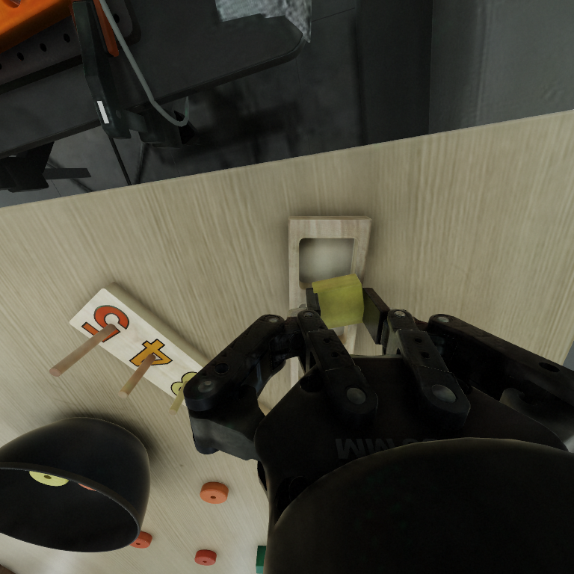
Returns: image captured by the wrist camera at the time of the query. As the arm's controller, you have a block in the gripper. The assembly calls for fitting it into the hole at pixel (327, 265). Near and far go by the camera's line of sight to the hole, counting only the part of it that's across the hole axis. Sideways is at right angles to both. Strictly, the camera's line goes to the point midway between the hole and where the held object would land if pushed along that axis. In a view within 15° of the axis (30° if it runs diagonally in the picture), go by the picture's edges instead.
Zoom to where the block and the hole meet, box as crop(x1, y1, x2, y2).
crop(230, 170, 410, 350)
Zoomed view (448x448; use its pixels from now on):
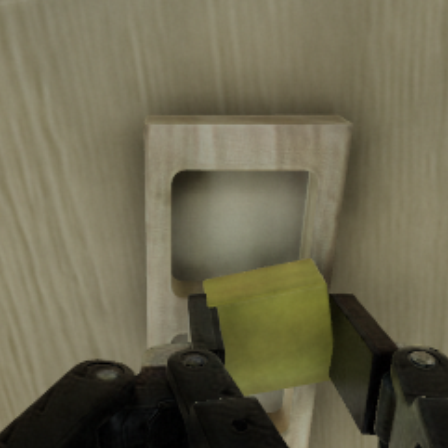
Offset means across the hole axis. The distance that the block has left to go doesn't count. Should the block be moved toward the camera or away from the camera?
toward the camera
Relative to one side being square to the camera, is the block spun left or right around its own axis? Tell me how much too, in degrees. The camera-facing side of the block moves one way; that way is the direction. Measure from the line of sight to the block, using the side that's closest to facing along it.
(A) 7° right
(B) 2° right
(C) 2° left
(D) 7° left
A
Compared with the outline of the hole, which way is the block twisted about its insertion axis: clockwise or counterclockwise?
It's twisted counterclockwise.
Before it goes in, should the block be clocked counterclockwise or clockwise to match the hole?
clockwise
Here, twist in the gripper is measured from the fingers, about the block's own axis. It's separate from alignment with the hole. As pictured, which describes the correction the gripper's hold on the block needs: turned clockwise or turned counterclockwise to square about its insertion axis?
It needs to be turned clockwise.
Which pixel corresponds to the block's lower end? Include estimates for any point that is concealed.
[264, 314]
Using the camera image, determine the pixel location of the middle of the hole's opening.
[240, 237]
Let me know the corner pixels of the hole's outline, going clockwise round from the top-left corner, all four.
[171, 169], [320, 170], [304, 299], [169, 298]
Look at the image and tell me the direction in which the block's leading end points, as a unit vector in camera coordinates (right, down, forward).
[0.03, -0.44, 0.90]
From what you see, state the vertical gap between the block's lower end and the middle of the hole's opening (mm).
3.0 mm
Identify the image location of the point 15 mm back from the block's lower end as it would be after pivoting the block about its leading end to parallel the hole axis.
[273, 340]
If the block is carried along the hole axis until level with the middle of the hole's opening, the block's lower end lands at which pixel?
[262, 309]
